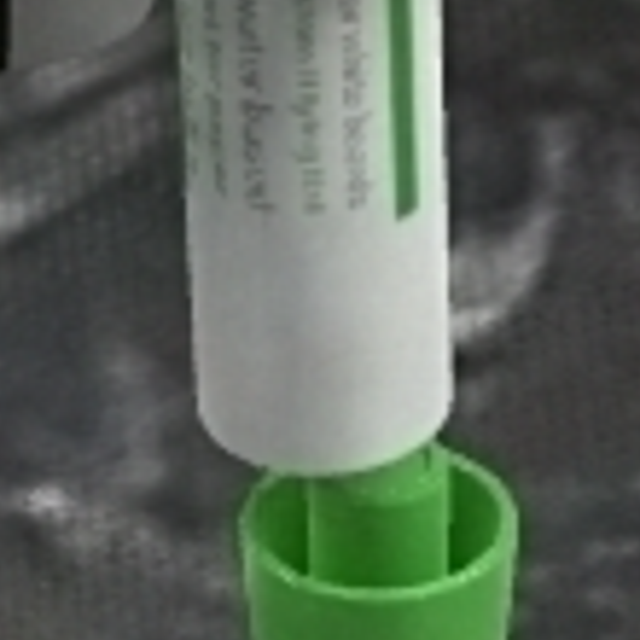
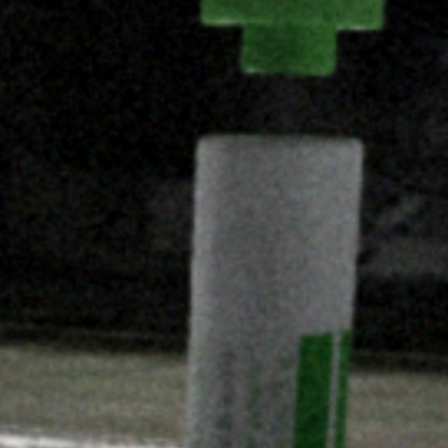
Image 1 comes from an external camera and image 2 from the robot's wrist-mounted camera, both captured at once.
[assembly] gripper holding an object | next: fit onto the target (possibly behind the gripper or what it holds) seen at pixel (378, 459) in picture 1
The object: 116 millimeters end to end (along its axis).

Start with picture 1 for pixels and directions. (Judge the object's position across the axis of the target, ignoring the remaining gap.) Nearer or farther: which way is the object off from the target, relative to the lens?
Nearer

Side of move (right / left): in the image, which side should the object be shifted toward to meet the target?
Right

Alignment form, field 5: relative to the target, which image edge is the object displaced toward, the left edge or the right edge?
Left edge
